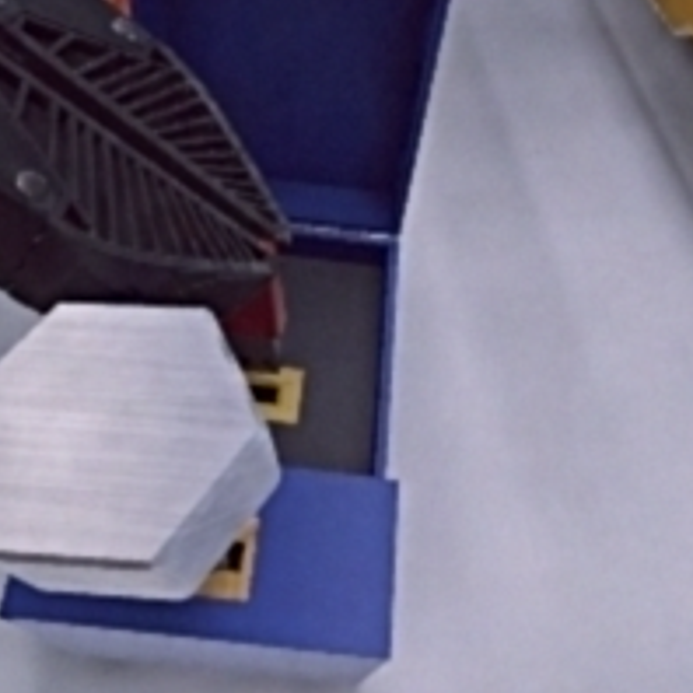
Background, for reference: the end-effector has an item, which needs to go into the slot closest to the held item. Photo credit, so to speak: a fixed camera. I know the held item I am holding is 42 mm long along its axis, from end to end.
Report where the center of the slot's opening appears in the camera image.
[255, 390]
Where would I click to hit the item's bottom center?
[260, 366]
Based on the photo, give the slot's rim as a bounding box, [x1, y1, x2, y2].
[228, 376, 282, 405]
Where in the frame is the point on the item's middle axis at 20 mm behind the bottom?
[250, 317]
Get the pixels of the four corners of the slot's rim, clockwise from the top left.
[232, 376], [282, 382], [279, 405], [228, 399]
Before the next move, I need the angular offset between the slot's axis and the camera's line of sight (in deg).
31 deg
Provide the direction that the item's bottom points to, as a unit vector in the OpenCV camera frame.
[0.04, 0.48, 0.87]
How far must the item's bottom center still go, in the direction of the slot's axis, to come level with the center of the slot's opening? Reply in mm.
12.4 mm
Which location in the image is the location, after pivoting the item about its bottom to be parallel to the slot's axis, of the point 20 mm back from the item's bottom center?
[258, 321]
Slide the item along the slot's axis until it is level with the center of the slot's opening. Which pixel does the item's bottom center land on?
[261, 390]
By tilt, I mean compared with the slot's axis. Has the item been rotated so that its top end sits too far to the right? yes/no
no
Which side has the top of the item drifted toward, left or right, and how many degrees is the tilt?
Left, 6°
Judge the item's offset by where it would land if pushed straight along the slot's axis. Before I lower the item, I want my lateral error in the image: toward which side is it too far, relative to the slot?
The right.
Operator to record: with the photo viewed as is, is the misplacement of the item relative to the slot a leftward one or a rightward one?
Rightward
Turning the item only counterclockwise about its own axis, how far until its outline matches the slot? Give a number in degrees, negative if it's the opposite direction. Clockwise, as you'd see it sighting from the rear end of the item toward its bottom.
5
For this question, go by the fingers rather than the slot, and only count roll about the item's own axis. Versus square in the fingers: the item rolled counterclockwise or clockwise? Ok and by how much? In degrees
Clockwise, 1 deg
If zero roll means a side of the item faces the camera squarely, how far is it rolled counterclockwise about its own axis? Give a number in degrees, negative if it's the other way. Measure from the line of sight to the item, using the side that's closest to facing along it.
-23
